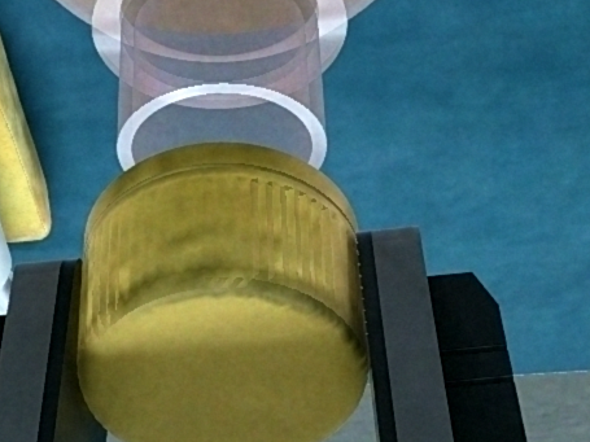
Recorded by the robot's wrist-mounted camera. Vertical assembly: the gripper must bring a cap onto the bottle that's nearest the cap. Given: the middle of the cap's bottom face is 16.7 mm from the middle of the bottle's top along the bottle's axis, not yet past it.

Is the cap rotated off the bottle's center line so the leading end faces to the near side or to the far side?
far side

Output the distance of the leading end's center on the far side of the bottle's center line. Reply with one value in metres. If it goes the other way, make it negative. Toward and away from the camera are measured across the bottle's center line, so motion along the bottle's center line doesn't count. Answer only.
-0.0045

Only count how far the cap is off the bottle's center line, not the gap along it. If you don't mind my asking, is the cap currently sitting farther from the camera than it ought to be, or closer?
closer
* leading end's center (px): (221, 246)
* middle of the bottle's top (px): (221, 150)
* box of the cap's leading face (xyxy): [84, 141, 358, 339]
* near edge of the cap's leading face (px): (221, 141)
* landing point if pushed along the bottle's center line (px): (221, 127)
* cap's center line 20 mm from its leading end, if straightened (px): (222, 408)
